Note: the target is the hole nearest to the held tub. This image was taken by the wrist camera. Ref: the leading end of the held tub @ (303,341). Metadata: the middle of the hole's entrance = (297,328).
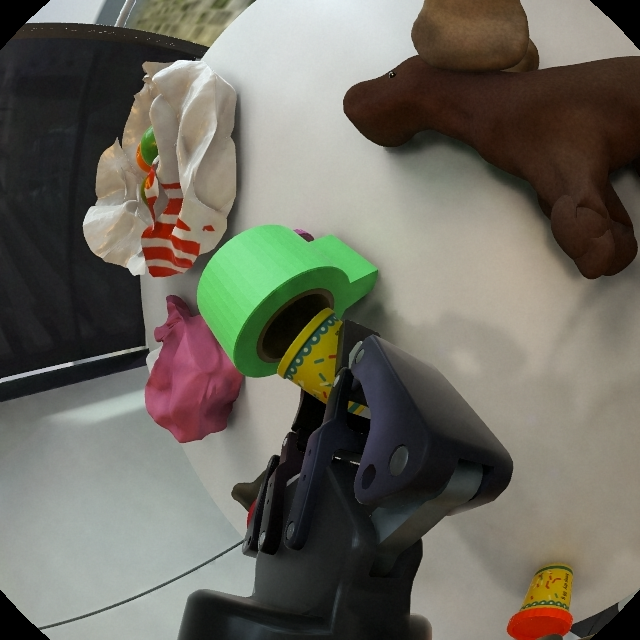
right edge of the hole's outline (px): (329,299)
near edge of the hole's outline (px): (282,310)
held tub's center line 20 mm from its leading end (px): (332,363)
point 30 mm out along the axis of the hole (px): (331,365)
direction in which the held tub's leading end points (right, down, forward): [-0.79, -0.60, 0.17]
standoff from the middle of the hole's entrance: 9 mm
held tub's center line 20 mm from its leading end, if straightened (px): (326,366)
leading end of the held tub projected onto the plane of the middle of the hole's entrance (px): (294,331)

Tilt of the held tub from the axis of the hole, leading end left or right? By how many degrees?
left, 9°

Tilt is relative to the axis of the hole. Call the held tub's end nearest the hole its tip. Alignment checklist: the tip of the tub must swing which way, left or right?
right

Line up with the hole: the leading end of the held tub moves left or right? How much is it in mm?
right, 3 mm

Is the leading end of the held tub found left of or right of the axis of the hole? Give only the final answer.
left

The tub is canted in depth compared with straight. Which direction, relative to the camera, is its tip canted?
Toward the camera
